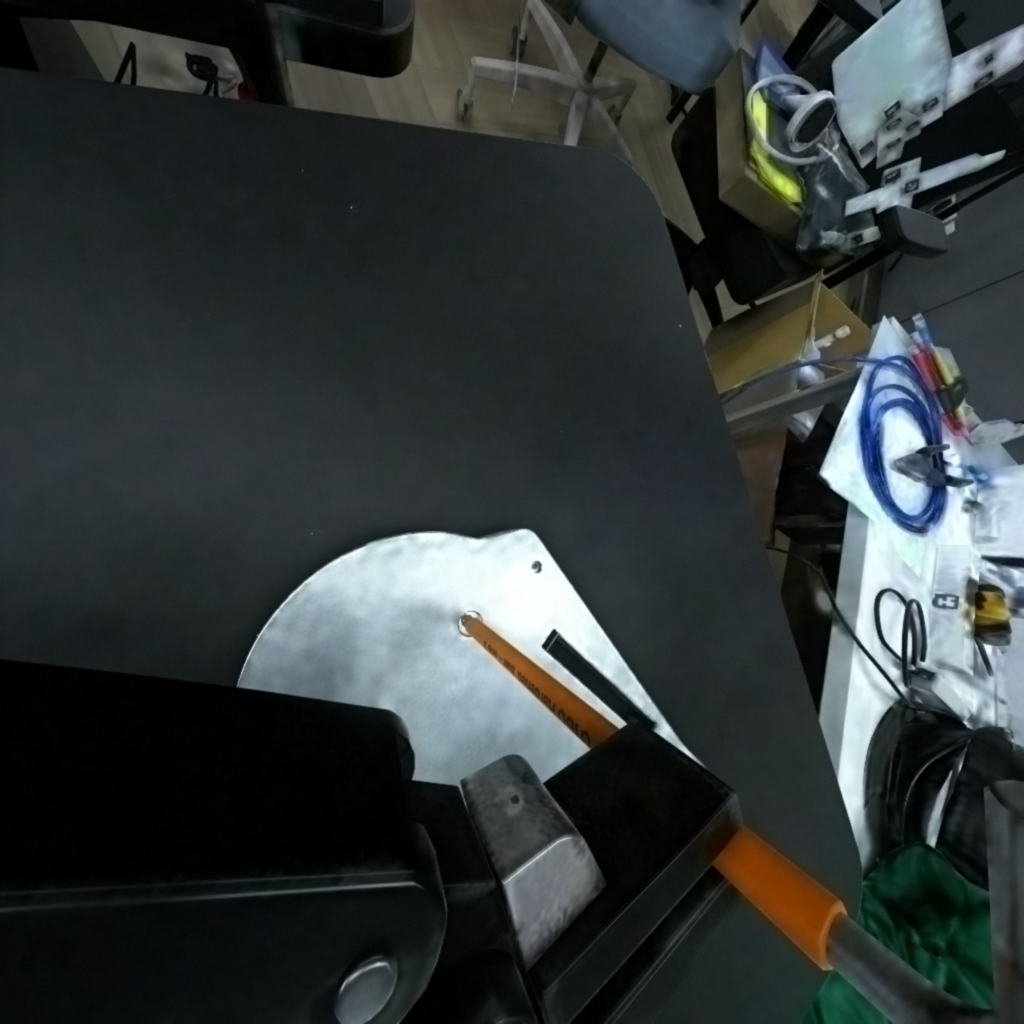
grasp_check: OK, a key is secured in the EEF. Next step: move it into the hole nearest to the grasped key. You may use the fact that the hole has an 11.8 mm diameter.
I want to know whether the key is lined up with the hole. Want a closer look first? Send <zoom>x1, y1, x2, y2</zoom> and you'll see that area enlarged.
<zoom>420, 570, 520, 670</zoom>
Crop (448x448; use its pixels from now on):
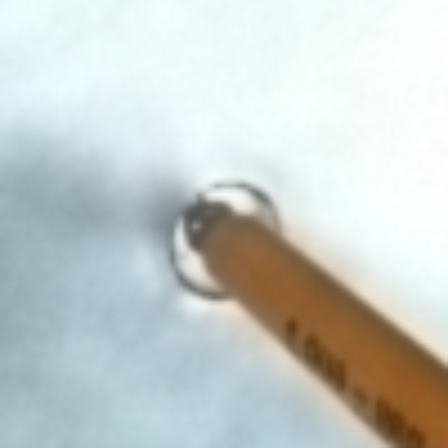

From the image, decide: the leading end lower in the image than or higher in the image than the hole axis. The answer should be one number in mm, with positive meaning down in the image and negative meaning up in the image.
-2.9

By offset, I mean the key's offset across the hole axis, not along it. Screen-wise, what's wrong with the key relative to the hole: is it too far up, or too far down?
It's too far up on the screen.

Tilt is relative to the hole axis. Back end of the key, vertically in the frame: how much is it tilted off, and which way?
5°, down

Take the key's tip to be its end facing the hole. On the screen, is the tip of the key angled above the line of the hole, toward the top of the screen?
Yes

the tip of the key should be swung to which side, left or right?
right

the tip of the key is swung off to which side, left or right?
left

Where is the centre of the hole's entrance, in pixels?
[226, 241]

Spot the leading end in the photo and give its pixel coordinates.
[200, 218]

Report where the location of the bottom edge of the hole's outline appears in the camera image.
[225, 295]

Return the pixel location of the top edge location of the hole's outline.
[227, 187]

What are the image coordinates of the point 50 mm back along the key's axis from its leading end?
[400, 389]

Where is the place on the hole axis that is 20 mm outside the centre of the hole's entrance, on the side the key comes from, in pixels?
[278, 285]

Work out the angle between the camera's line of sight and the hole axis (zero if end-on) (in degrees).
20 degrees

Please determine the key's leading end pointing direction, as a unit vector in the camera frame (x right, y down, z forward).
[-0.46, 0.00, 0.89]

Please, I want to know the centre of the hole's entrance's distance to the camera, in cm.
17.9 cm

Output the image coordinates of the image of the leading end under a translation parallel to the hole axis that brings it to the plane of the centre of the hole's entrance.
[199, 217]
